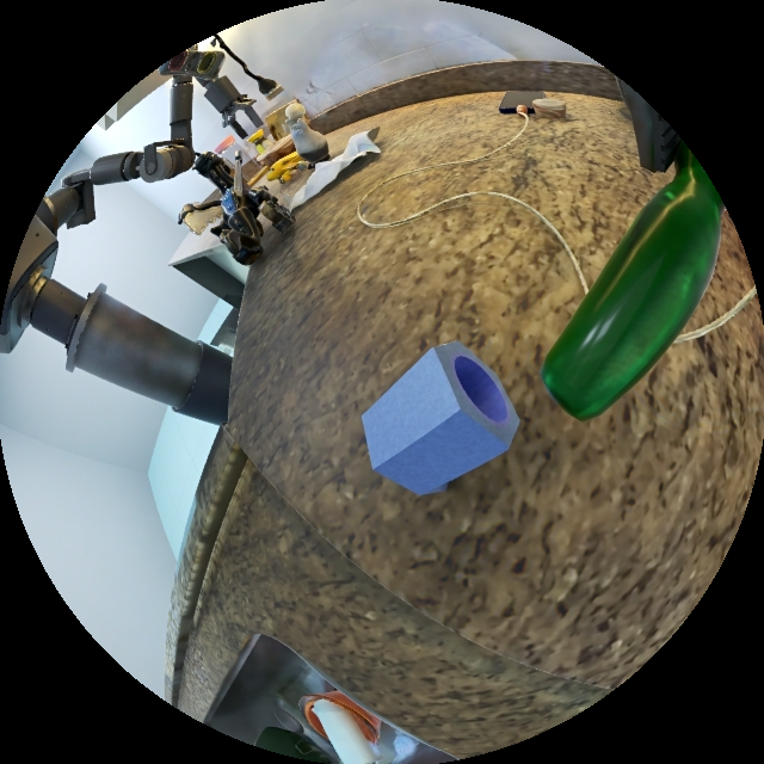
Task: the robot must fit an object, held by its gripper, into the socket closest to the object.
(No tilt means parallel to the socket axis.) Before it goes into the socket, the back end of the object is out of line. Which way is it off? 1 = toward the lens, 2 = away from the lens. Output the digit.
2
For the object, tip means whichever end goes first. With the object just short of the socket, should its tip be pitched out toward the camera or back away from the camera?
Back away from the camera
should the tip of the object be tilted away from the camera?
yes
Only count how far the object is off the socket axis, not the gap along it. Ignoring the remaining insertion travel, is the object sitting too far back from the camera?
No.
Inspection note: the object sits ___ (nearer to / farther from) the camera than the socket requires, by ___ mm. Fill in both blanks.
Nearer to, 11.5 mm
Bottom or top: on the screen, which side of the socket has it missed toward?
bottom
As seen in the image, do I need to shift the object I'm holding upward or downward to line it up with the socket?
upward
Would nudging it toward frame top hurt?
No
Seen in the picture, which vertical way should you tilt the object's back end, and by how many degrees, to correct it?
Down, 9°
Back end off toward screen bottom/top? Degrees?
Toward screen top, 9°
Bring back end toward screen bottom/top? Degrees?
Toward screen bottom, 9°
